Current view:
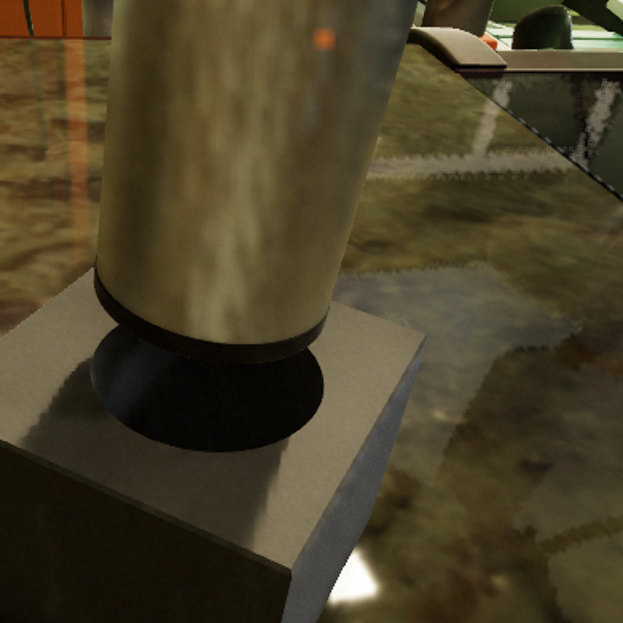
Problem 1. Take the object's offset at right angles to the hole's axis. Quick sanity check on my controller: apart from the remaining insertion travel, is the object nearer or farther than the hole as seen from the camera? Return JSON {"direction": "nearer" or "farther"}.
{"direction": "farther"}
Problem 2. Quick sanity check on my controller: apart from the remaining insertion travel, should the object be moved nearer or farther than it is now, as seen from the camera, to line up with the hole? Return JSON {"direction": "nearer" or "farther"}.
{"direction": "nearer"}
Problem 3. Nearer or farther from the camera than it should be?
farther
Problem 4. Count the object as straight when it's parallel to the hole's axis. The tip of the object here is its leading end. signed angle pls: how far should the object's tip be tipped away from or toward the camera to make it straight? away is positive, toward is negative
+2°
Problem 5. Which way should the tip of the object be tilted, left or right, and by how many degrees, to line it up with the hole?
Right, 4 degrees
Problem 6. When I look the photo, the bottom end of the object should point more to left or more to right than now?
right
